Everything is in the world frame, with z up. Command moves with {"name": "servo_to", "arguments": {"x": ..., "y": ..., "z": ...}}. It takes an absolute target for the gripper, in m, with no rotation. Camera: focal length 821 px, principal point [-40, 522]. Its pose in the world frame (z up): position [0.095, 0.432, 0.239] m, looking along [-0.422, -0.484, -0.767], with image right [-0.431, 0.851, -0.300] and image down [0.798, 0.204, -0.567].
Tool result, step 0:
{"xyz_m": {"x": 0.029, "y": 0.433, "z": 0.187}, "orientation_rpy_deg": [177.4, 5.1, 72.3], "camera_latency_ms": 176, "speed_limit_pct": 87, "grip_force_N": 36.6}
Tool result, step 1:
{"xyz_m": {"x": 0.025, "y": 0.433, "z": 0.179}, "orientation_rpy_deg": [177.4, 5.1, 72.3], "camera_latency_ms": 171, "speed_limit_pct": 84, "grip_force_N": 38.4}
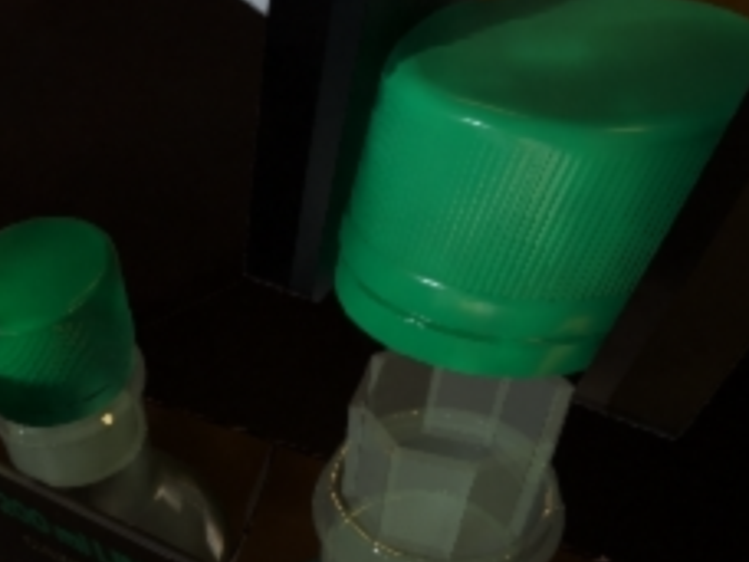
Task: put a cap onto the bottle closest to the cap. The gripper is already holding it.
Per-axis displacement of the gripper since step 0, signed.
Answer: {"x": -0.004, "y": 0.000, "z": -0.008}

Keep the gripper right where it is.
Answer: {"name": "servo_to", "arguments": {"x": 0.025, "y": 0.433, "z": 0.179}}
